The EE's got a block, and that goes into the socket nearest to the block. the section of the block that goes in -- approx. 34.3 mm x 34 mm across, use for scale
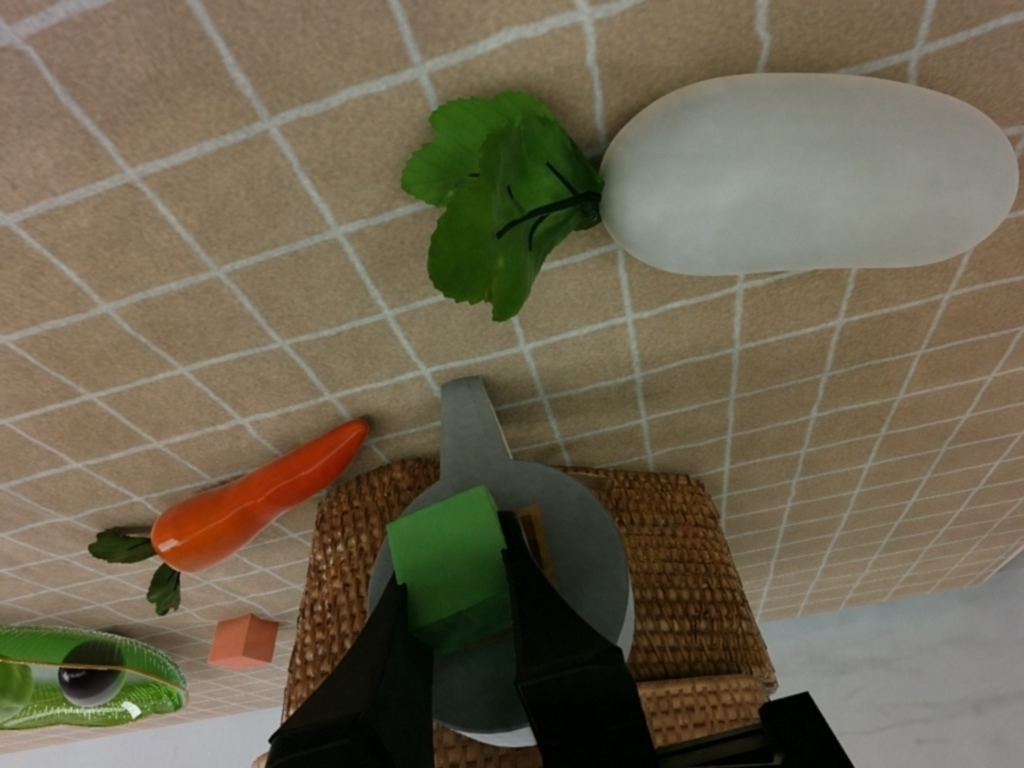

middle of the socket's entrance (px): [492, 574]
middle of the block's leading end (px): [478, 586]
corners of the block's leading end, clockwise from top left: [422, 560], [507, 524], [540, 614], [445, 656]
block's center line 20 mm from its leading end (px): [462, 567]
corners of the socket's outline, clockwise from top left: [438, 540], [530, 514], [554, 613], [449, 642]
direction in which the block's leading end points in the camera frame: [0.21, 0.60, 0.78]
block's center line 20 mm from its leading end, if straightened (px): [461, 565]
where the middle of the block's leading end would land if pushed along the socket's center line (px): [479, 587]

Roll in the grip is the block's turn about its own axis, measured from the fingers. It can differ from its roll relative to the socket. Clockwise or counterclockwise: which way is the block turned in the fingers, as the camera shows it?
counterclockwise

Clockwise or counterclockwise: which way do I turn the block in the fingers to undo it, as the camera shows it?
clockwise

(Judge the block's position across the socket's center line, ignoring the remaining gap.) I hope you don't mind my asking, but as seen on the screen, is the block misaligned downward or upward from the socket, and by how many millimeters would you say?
Downward, 4 mm

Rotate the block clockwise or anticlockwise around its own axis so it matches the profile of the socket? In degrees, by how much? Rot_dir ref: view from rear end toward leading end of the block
8° clockwise

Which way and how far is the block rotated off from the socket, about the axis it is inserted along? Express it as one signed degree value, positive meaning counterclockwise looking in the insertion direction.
+8°

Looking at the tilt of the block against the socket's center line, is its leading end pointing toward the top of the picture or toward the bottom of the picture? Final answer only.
up

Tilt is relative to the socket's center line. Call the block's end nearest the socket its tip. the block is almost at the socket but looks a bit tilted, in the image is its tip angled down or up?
its tip is angled up.
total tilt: 2°
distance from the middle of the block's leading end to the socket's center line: 6 mm
